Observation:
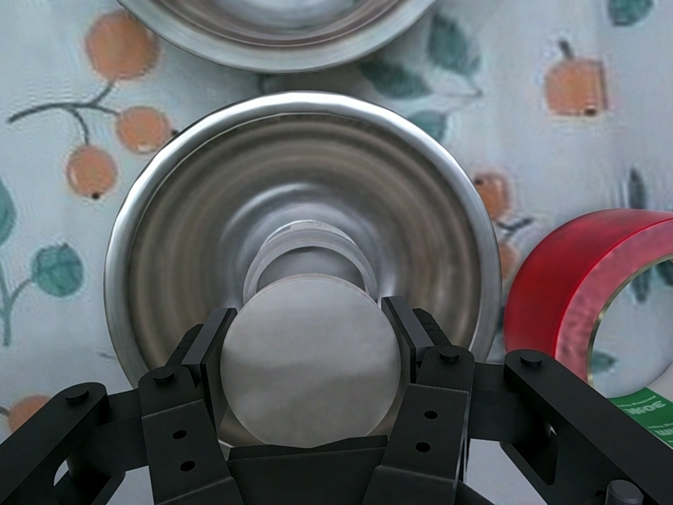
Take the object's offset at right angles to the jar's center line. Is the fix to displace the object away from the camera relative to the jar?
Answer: No
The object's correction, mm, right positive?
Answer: 1 mm
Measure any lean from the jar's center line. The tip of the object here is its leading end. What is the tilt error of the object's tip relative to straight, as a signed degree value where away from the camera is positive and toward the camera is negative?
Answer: +5°
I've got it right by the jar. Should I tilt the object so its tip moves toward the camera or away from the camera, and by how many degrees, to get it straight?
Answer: Tip toward the camera, 5°
